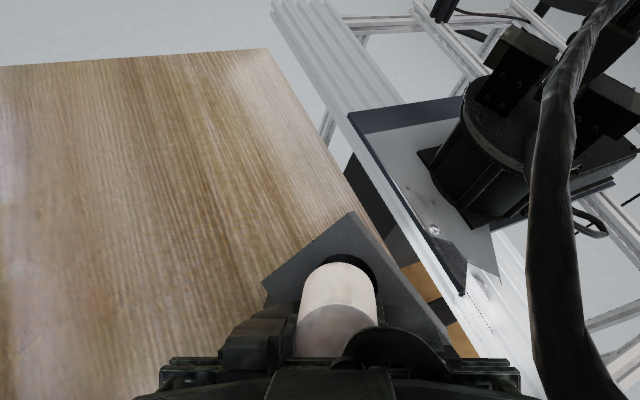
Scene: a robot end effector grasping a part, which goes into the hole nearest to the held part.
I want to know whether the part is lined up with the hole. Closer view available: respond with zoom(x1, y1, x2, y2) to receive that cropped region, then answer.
zoom(260, 240, 420, 400)
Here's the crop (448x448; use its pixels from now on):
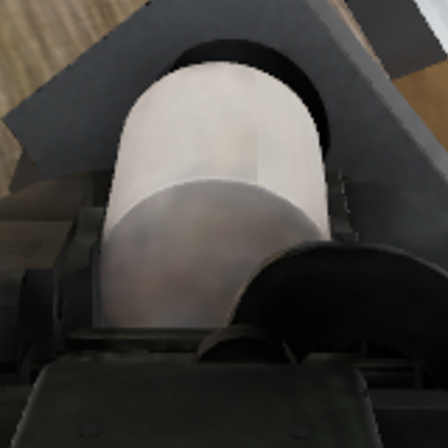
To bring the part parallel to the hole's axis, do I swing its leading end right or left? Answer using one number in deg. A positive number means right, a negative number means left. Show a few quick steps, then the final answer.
Leading end at (219, 151)
30 mm back along its center line: (217, 282)
If it were straight, that would be at (179, 215)
The difference has a component of 35.7 px right
At about 8.35 px/mm, that's 35.7 / 8.35 = 4.3 mm
Its tail end leans asin(4.3 / 30) = 8° that way, so its leading end points left
Final answer: 8
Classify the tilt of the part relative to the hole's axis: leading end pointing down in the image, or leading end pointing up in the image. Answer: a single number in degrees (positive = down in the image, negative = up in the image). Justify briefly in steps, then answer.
Leading end at (219, 151)
30 mm back along its center line: (217, 282)
If it were straight, that would be at (179, 215)
The difference has a component of 68.5 px down in the image
At about 8.43 px/mm, that's 68.5 / 8.43 = 8.1 mm
Its tail end leans asin(8.1 / 30) = 16° that way, so its leading end points up in the image
Final answer: -16
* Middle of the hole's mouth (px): (233, 133)
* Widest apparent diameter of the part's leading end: 198 px
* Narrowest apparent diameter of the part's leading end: 175 px
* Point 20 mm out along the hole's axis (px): (212, 167)
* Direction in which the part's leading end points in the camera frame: [0.06, -0.28, 0.96]
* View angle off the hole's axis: 16°
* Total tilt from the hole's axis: 18°
